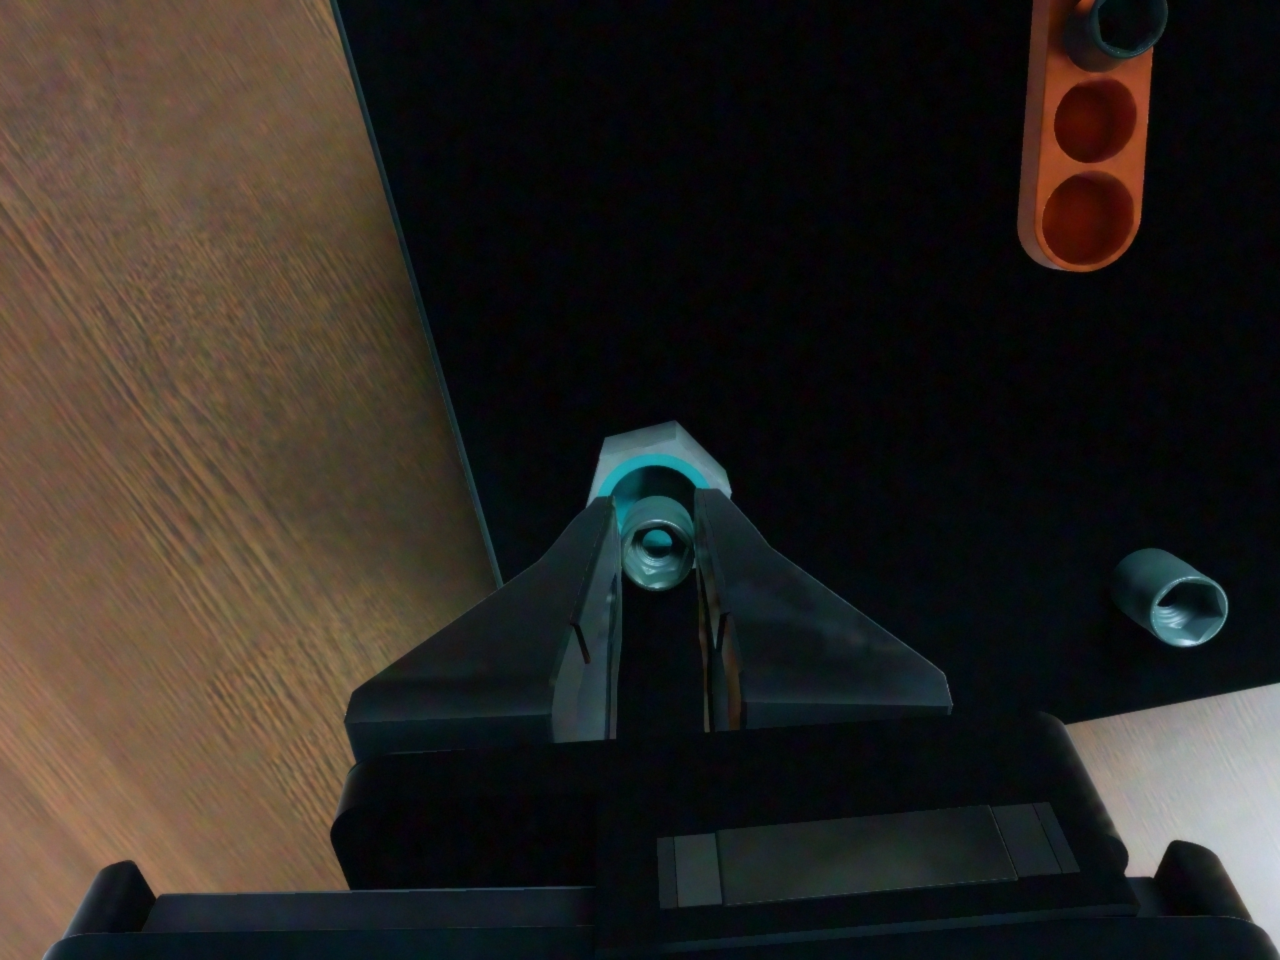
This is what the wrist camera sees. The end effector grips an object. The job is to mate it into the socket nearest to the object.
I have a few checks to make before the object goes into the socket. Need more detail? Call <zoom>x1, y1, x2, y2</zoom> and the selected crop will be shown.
<zoom>540, 410, 790, 660</zoom>
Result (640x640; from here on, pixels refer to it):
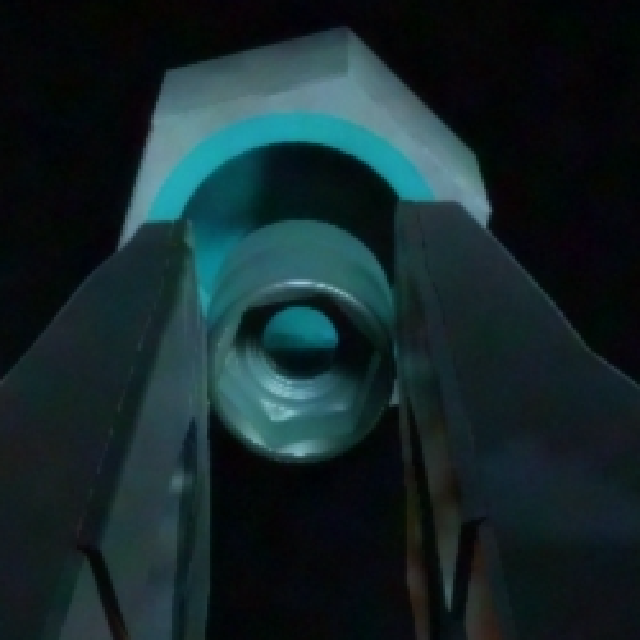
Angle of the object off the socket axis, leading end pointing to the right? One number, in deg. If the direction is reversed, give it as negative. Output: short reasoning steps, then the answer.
Leading end at (300, 307)
10 mm back along its center line: (299, 340)
If it were straight, that would be at (299, 349)
The difference has a component of 0.3 px to the right
At about 13.71 px/mm, that's 0.3 / 13.71 = 0.0 mm
Its tail end leans asin(0.0 / 10) = 0° that way
Answer: 0
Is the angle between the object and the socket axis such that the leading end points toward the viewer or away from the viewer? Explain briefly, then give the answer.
If it were straight, the object would be seen about 18° from end-on
It's seen about 14° from end-on
Its tail end leans 18 - 14 = 4° toward the viewer, so its leading end points away from the viewer
Answer: Away
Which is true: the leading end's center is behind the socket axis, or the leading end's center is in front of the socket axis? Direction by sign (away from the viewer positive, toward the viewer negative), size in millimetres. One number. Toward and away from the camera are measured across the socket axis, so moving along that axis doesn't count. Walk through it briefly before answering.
Leading end at (300, 307), socket at (294, 261)
Gap along the axis ≈ 1.4 mm
Pushed straight in, it lands at (300, 302)
Its miss has a component of 40.1 px away from the viewer
Scale that way ≈ 12.36 px/mm
Offset = 40.1 / 12.36 = 3.2 mm
Answer: 3.2
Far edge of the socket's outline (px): (292, 379)
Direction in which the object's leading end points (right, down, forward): [0.02, -0.19, 0.98]
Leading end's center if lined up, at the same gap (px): (294, 267)
